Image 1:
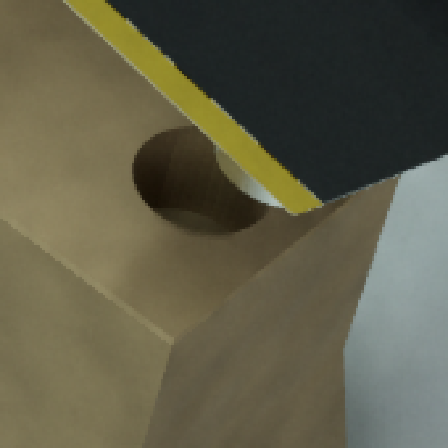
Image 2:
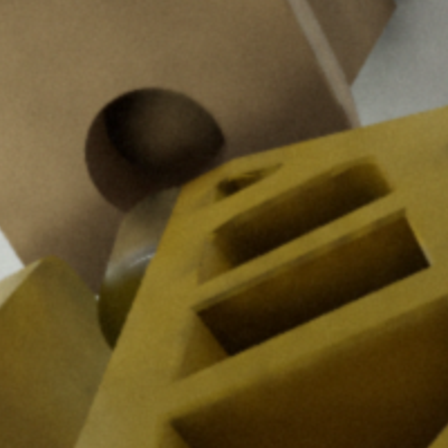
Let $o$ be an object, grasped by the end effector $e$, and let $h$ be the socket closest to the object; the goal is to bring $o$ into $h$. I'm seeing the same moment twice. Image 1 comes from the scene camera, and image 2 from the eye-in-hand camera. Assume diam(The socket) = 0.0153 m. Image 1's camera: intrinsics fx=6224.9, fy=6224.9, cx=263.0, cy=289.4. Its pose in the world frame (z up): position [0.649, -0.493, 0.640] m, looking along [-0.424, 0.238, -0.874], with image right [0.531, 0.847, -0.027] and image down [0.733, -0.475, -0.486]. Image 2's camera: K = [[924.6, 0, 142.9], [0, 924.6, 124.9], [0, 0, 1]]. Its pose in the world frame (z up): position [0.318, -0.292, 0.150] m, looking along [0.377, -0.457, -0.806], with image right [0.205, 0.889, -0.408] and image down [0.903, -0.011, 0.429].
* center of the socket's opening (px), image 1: [203, 180]
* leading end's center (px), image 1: [281, 160]
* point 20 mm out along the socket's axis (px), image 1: [241, 49]
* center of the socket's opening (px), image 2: [155, 156]
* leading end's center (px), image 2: [188, 250]
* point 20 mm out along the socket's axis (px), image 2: [130, 240]
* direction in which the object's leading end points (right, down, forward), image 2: [0.11, -0.33, 0.94]
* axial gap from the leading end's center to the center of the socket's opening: 9 mm
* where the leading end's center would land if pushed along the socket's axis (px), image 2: [194, 212]
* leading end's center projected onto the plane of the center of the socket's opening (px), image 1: [263, 218]
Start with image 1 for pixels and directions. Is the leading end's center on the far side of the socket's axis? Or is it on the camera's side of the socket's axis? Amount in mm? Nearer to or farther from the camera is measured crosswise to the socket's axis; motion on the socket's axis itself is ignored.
camera's side, 3 mm
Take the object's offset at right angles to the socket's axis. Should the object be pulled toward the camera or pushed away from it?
pushed
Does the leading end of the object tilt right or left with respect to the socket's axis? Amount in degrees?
0 degrees
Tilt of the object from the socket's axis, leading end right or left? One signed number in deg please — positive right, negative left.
0
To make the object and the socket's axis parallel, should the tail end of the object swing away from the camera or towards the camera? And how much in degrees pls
towards, 1 degree
